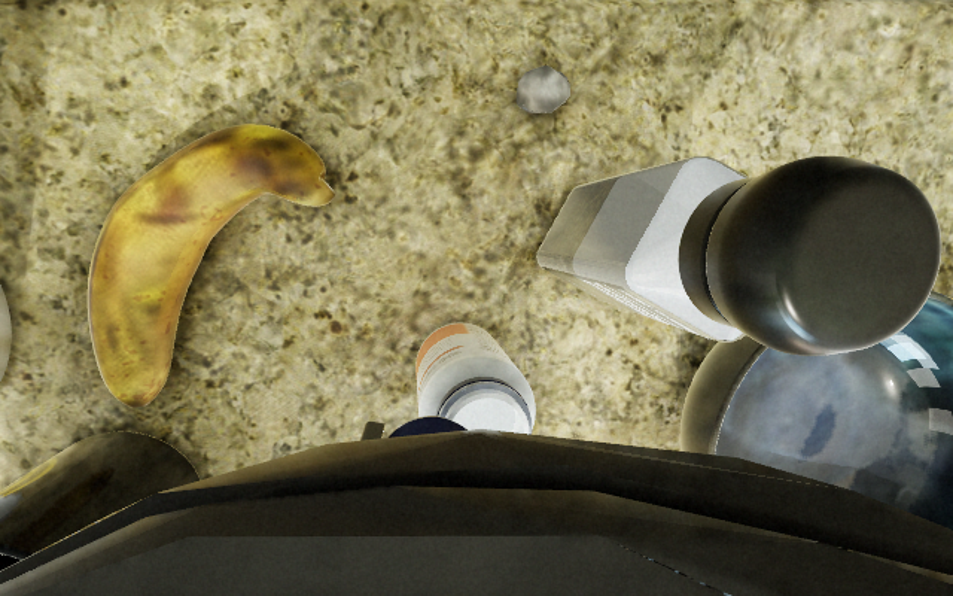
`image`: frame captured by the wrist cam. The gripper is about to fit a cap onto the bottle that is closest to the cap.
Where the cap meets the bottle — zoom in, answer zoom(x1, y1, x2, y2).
zoom(230, 296, 530, 596)
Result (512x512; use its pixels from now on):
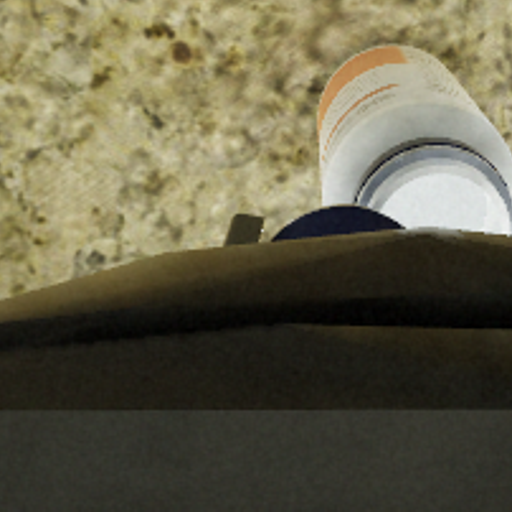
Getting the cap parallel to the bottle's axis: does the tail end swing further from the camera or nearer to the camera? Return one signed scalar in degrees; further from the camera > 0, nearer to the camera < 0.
+16
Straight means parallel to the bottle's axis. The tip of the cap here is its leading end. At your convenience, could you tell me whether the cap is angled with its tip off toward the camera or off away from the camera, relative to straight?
Away
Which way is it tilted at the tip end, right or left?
left
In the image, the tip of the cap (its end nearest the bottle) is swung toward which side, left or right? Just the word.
left
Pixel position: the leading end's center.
[341, 302]
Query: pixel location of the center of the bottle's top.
[438, 236]
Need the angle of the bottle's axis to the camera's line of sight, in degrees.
25°
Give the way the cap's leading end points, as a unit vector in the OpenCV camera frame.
[-0.15, 0.16, 0.98]
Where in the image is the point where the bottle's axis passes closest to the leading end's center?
[451, 270]
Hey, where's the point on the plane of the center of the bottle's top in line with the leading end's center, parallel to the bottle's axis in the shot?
[338, 266]
